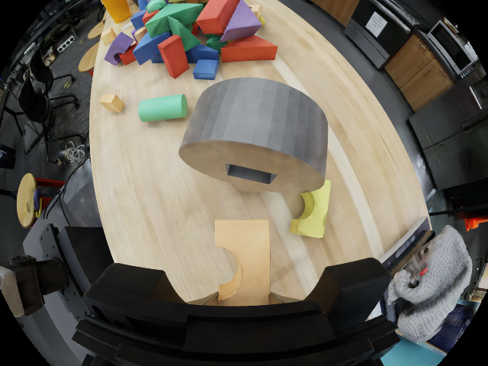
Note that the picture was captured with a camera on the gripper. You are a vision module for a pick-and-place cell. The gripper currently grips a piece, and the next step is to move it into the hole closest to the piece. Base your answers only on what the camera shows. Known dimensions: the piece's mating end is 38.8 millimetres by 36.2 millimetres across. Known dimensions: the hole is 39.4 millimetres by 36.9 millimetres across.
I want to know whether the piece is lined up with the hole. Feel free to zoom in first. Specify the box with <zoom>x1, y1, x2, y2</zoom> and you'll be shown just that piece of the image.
<zoom>150, 130, 350, 330</zoom>
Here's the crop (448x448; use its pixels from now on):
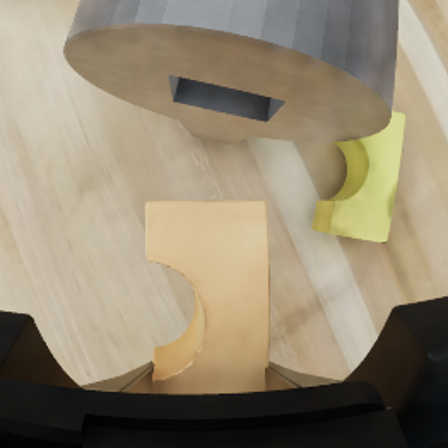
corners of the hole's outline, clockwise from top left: (167, 74), (286, 101), (266, 122), (172, 101)
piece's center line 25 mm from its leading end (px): (203, 271)
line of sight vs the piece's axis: 89°

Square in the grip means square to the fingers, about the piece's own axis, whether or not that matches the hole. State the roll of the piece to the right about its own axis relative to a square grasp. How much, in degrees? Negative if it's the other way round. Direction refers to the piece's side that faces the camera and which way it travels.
6

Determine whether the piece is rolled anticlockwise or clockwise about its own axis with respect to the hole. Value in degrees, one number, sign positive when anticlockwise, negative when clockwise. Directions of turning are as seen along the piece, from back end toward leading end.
-4

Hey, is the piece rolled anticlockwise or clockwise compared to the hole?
clockwise
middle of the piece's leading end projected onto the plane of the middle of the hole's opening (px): (224, 101)
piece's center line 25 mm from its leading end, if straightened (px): (186, 269)

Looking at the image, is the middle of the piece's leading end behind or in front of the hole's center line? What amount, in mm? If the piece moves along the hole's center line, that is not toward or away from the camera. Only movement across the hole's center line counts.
Unclear from this view: probably between 5.0 mm in front and 6.0 mm behind. I'd look again from closer, or from another side.
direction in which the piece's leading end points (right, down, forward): [-0.02, -0.98, 0.21]

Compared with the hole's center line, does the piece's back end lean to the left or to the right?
right

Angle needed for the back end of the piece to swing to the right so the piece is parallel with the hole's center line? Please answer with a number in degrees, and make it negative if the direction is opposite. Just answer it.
-13
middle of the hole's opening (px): (223, 101)
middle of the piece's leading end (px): (201, 201)
